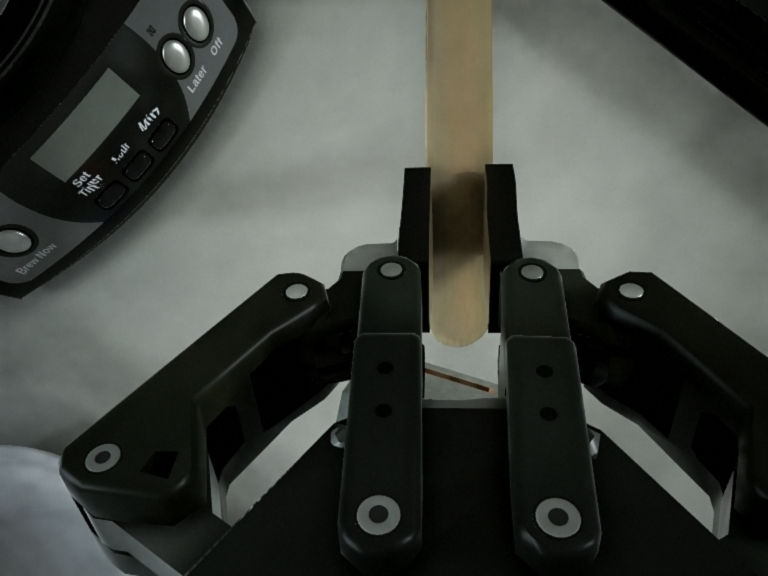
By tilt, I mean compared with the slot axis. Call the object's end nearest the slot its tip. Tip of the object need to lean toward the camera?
Yes
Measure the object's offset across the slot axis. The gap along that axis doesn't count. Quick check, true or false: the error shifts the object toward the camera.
False
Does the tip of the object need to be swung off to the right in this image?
No.
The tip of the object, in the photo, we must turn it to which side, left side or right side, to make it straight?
left
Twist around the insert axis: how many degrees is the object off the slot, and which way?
24°, counterclockwise
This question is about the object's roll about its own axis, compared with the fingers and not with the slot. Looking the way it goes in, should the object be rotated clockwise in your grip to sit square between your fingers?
Yes
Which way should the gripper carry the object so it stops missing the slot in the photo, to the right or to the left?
It should carry it to the right.
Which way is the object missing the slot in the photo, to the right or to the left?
It's missing it to the left.
